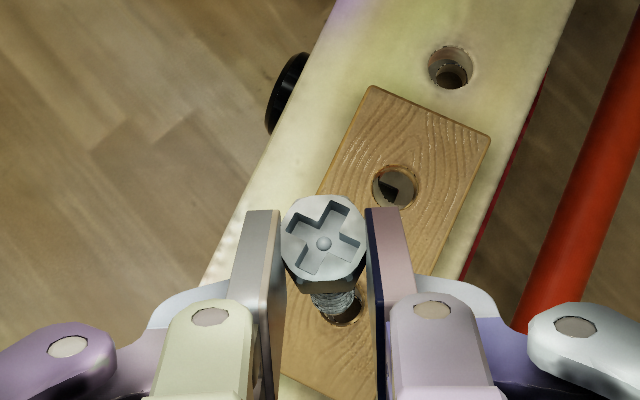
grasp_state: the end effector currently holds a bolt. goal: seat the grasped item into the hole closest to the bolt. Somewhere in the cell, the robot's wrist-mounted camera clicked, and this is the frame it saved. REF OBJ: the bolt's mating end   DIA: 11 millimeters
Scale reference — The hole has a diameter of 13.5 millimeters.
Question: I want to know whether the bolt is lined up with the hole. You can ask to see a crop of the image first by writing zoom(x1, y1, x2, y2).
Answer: zoom(290, 250, 400, 360)
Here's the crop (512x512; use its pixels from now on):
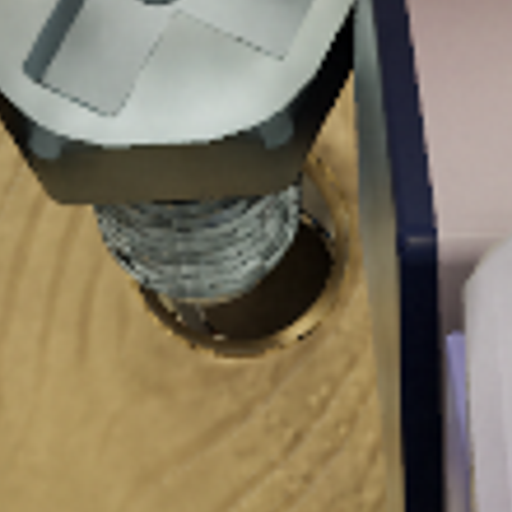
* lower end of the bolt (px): (205, 235)
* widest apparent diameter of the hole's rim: 227 px
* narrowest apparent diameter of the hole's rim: 222 px
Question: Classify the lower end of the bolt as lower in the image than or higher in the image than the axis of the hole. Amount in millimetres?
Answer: 0.2 mm lower
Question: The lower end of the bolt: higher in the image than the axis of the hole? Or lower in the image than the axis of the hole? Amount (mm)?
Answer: 0.2 mm lower
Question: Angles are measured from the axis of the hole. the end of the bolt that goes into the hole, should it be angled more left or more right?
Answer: left
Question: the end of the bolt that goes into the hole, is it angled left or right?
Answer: right
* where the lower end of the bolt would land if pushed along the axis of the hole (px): (209, 244)
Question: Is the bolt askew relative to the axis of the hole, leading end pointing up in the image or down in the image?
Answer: down
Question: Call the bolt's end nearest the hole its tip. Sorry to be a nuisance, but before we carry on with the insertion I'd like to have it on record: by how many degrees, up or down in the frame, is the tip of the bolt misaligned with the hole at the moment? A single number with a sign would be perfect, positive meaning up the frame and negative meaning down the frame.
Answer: -12°
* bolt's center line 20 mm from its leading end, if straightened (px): (198, 217)
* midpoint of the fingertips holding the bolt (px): (160, 26)
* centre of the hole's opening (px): (238, 240)
